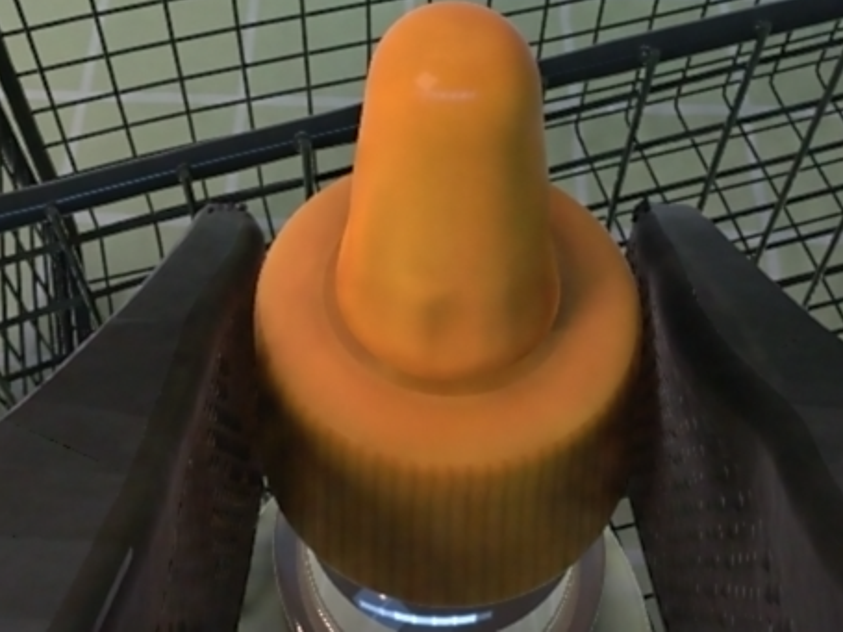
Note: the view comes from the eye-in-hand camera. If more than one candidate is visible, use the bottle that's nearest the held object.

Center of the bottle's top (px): [439, 525]
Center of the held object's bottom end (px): [442, 425]
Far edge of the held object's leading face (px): [451, 278]
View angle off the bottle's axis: 16.0°
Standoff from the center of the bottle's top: 19 mm
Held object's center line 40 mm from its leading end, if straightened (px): [455, 191]
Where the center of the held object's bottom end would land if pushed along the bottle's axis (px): [438, 495]
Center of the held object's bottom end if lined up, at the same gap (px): [443, 458]
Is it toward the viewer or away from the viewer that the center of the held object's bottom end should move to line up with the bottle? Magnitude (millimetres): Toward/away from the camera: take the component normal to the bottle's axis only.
Toward, 3 mm
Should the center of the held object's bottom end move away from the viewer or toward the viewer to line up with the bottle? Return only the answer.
Toward
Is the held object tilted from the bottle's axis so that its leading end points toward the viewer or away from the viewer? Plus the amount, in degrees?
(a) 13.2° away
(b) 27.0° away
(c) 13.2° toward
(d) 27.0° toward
c
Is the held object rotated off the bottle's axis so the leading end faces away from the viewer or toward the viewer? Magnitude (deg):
Toward, 13.2°
